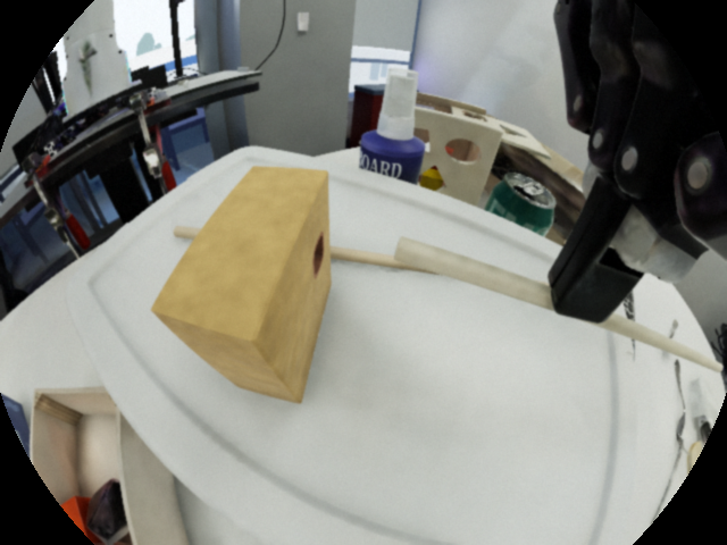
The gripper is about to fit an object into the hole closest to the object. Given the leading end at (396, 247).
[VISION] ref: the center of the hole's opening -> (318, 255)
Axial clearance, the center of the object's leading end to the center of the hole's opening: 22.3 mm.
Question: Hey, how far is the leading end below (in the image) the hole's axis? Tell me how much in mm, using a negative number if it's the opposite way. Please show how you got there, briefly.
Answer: Leading end at (396, 247), hole at (318, 255)
Gap along the axis ≈ 22.3 mm
Pushed straight in, it lands at (317, 235)
Its miss has a component of 18.8 px toward the top of the picture
Scale that way ≈ 3.45 px/mm
Offset = 18.8 / 3.45 = 5.4 mm
Answer: -5.4

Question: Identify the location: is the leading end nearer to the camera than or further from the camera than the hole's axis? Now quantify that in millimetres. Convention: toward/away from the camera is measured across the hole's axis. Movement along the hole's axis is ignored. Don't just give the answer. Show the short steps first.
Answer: Leading end at (396, 247), hole at (318, 255)
Gap along the axis ≈ 22.3 mm
Pushed straight in, it lands at (317, 235)
Its miss has a component of 4.1 px nearer to the camera
Scale that way ≈ 0.74 px/mm
Offset = 4.1 / 0.74 = 5.5 mm
Answer: nearer, 5.5 mm

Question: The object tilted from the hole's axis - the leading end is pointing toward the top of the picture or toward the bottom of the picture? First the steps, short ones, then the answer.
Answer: Leading end at (396, 247)
50 mm back along its center line: (553, 299)
If it were straight, that would be at (547, 275)
The difference has a component of 22.7 px toward the bottom of the picture
At about 3.25 px/mm, that's 22.7 / 3.25 = 7.0 mm
Its rear end leans asin(7.0 / 50) = 8° that way, so its leading end points toward the top of the picture
Answer: up

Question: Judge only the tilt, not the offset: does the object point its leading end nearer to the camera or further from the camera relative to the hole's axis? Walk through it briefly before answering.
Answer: If it were straight, the object would be seen about 94° from end-on
It's seen about 86° from end-on
Its rear end leans 94 - 86 = 8° nearer to the camera, so its leading end points further from the camera
Answer: further

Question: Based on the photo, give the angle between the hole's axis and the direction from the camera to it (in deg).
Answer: 78 degrees
